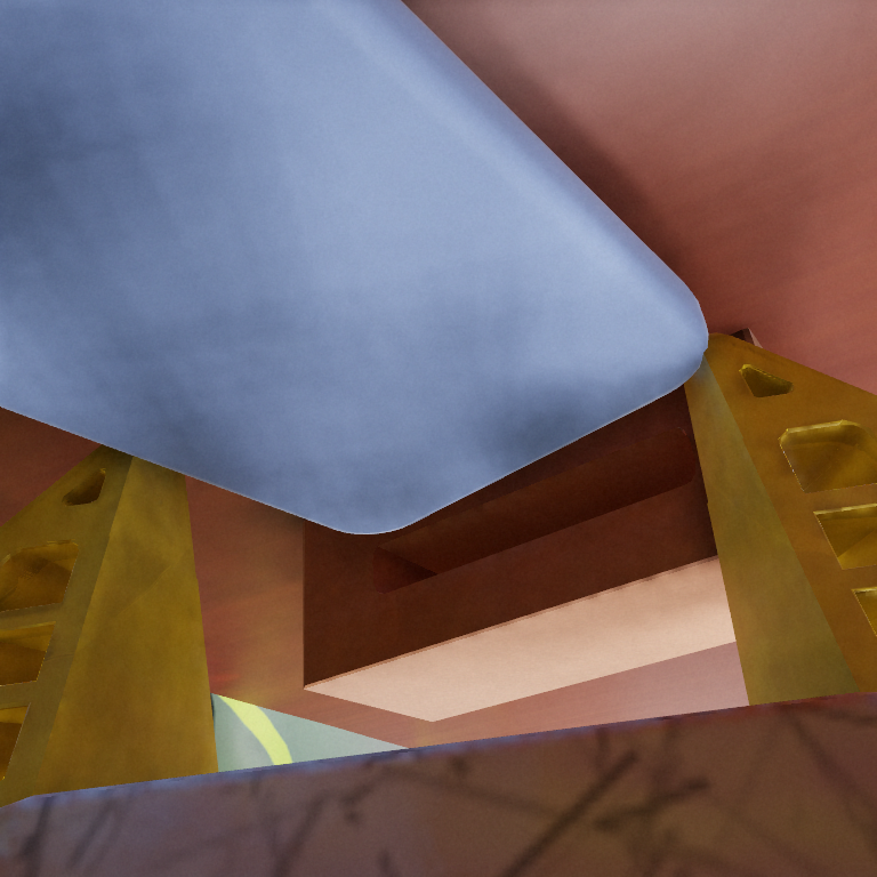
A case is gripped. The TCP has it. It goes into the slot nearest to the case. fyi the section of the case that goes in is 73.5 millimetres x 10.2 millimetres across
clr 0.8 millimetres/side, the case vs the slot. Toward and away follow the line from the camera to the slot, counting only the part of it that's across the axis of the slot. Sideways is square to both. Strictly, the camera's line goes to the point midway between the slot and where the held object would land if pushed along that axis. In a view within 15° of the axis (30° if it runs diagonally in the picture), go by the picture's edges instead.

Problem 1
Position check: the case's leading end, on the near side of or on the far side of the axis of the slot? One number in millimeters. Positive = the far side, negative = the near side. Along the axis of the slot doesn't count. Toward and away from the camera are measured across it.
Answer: -14.4
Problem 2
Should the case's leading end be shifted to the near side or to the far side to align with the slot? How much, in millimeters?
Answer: 14.4 mm to the far side
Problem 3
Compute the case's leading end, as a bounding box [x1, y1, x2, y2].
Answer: [391, 330, 702, 537]
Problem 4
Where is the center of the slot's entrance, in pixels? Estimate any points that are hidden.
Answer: [516, 517]
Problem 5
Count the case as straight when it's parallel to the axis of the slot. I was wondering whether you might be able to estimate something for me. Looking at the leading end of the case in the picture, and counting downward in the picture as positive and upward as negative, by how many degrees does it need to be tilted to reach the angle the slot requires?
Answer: +4.2°
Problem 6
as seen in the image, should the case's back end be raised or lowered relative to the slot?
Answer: it should be raised.
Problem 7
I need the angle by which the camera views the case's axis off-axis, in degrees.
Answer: 42.2
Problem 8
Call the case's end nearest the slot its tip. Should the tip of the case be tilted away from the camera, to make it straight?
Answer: Yes
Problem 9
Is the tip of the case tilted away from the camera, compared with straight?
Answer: No
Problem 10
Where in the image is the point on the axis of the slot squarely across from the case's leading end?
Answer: [435, 467]
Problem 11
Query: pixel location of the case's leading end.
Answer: [527, 443]
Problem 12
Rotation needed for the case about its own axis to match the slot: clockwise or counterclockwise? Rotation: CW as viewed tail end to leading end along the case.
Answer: clockwise
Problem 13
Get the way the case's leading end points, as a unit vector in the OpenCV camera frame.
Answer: [0.65, 0.34, 0.68]
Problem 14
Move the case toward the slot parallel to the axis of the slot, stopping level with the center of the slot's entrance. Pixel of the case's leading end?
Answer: [602, 498]
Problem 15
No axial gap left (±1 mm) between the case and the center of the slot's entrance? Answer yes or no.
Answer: no
